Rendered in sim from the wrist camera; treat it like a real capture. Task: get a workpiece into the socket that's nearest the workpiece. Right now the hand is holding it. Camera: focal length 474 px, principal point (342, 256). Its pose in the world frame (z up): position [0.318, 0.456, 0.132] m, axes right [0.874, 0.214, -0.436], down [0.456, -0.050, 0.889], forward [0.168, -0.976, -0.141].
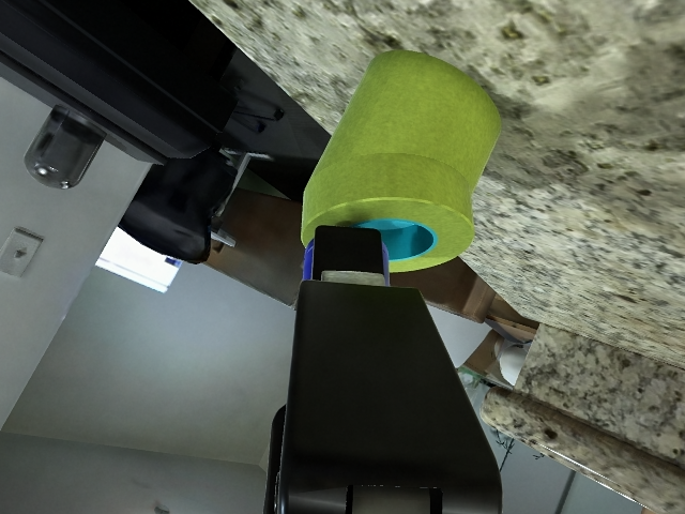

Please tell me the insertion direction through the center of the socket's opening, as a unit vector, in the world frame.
[-0.33, -0.33, -0.88]

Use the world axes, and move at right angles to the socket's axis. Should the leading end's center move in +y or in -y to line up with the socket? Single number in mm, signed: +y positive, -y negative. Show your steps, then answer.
Move right ≈ 14.9 mm, along [0.87, 0.26, -0.43]
Move away from the camera ≈ 4.1 mm, along [0.37, -0.91, 0.20]
y: 14.9 × 0.26 + 4.1 × -0.91 = 0.1 mm
=> 0.1

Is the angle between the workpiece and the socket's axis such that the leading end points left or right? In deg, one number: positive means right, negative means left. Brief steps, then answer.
Leading end at (346, 257)
10 mm back along its center line: (346, 277)
If it were straight, that would be at (346, 282)
The difference has a component of 0.5 px right
At about 2.81 px/mm, that's 0.5 / 2.81 = 0.2 mm
Its tail end leans asin(0.2 / 10) = 1° that way, so its leading end points left
=> -1

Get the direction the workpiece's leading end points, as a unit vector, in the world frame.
[-0.20, -0.63, -0.75]

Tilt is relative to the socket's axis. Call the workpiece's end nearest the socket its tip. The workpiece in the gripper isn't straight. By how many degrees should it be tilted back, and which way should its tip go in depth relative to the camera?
20°, tip toward the camera

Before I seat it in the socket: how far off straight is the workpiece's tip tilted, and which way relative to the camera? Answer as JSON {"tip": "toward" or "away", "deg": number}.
{"tip": "away", "deg": 20}

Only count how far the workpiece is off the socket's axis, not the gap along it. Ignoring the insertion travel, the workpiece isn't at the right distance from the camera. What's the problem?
It's too close to the camera.

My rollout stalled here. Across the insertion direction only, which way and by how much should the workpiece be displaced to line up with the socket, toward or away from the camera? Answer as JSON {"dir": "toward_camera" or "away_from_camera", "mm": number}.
{"dir": "away_from_camera", "mm": 4.1}

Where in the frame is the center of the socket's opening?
(386, 242)

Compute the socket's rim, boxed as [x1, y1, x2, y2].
[340, 220, 433, 259]

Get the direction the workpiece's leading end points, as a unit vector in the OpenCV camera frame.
[0.02, -0.73, 0.68]

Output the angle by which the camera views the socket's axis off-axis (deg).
65°

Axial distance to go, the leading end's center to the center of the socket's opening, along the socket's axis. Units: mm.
8.0 mm

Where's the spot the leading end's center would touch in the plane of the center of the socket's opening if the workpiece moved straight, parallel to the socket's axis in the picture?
(347, 237)

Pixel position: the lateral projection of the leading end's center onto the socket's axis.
(386, 261)
